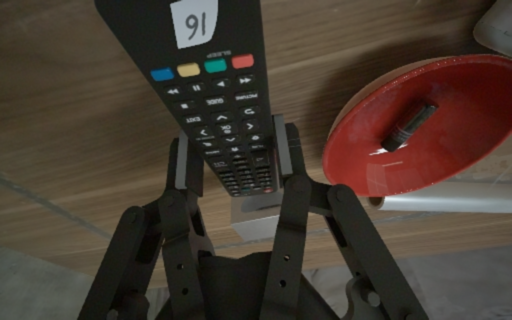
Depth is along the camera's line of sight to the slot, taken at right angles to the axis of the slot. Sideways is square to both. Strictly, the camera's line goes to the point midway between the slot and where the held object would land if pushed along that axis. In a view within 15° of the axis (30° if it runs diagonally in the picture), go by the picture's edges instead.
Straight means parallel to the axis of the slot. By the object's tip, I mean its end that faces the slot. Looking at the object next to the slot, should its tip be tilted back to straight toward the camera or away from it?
Its tip should be tilted back toward the camera.
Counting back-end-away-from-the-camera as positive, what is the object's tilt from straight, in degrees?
-15 degrees
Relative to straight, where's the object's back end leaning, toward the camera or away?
It's leaning toward the camera.
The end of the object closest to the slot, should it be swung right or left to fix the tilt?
It should be swung right.
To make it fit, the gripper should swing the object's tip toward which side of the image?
Right
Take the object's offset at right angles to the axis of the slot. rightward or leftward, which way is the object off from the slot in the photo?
leftward
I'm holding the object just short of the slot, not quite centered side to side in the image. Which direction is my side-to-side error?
Leftward.
